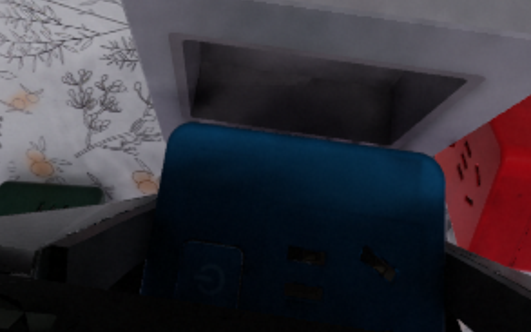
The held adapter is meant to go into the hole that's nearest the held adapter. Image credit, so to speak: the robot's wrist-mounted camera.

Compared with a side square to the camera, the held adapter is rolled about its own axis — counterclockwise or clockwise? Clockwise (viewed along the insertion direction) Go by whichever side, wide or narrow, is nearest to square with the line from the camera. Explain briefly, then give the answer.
Across its leading end, its midline runs from (192,134) to (405,164)
Square to the camera, that would run from (193,135) to (407,163)
So it's rolled about 3° clockwise
So: clockwise

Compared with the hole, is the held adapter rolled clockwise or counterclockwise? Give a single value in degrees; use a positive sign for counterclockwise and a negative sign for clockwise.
3

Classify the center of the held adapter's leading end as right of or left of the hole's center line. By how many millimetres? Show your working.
Leading end at (297,149), hole at (304,101)
Gap along the axis ≈ 12.5 mm
Pushed straight in, it lands at (301,103)
Its miss has a component of 2.7 px left
Scale that way ≈ 3.71 px/mm
Offset = 2.7 / 3.71 = 0.7 mm
So: 0.7 mm left

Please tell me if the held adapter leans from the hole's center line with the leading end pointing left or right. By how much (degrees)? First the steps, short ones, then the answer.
Leading end at (297,149)
30 mm back along its center line: (285,275)
If it were straight, that would be at (287,276)
The difference has a component of 1.9 px left
At about 4.2 px/mm, that's 1.9 / 4.2 = 0.5 mm
Its rear end leans asin(0.5 / 30) = 1° that way, so its leading end points right
So: 1 deg right

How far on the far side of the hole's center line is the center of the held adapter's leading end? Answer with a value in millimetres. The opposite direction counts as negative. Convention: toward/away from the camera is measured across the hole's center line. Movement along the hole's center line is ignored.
1.3

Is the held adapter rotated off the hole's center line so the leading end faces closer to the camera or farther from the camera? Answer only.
closer

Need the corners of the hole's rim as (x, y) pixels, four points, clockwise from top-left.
(181,38), (470,79), (390,146), (190,117)
